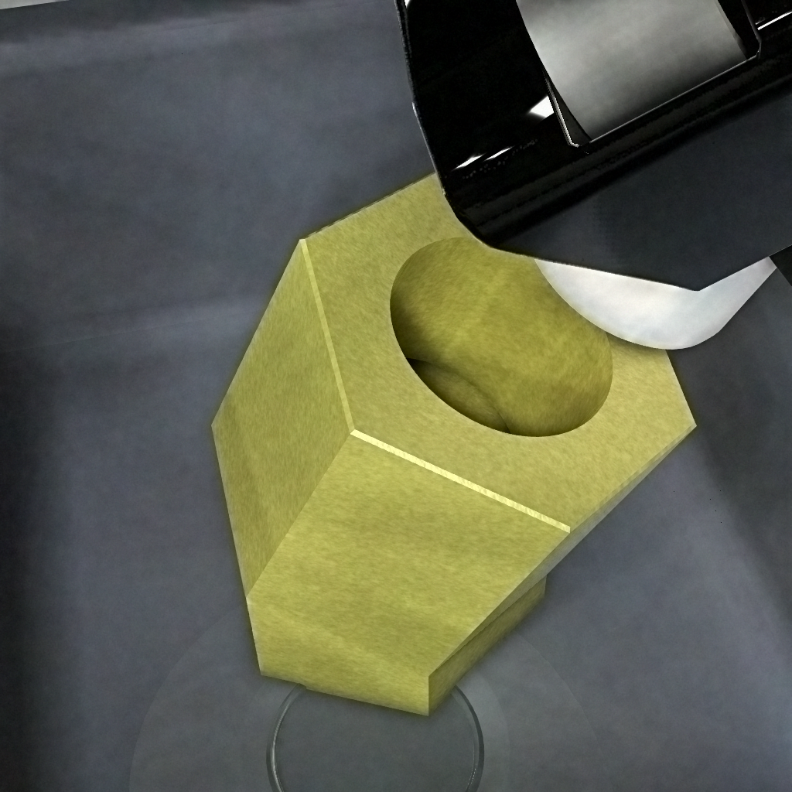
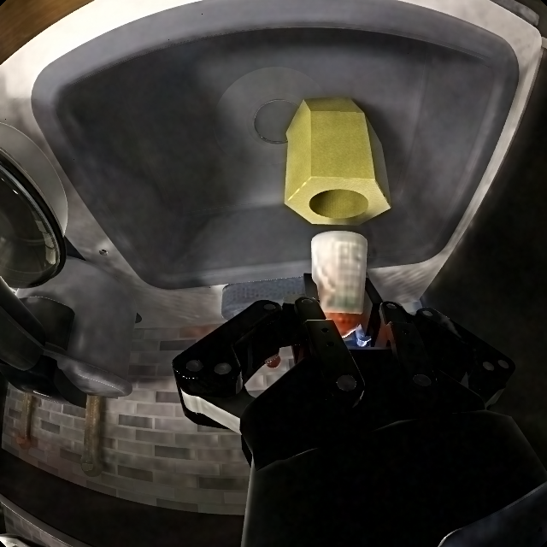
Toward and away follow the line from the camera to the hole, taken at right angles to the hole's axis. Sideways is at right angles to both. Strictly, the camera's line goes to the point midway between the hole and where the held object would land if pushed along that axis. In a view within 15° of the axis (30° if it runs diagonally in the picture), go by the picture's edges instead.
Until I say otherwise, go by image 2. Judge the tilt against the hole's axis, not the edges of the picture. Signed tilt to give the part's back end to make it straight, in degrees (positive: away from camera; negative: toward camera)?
-4°
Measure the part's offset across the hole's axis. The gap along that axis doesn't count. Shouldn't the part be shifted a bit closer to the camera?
Yes
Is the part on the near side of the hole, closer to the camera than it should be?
No
